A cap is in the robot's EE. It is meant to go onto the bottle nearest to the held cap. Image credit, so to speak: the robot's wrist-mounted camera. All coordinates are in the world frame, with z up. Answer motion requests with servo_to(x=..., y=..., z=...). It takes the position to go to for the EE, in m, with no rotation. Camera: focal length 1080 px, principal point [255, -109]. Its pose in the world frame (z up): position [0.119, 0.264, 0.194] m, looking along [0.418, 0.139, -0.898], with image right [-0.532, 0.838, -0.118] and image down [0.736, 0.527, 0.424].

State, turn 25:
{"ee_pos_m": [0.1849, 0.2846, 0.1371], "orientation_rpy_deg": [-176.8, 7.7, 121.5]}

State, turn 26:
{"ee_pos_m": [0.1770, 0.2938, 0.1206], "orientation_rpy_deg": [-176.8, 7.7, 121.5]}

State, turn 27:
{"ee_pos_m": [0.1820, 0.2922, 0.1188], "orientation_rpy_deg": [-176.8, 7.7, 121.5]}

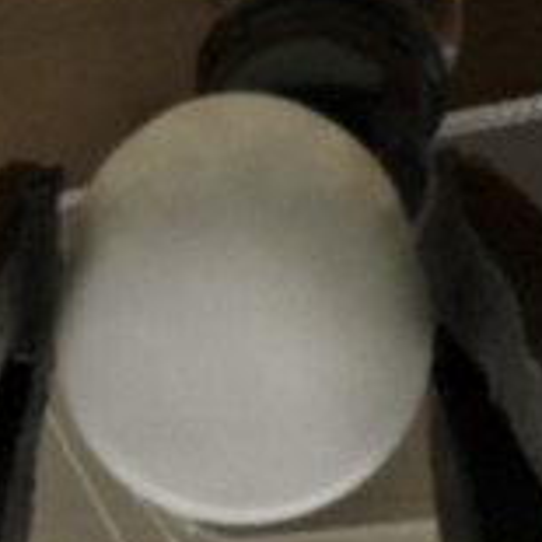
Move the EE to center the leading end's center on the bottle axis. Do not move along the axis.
servo_to(x=0.1788, y=0.2972, z=0.1188)
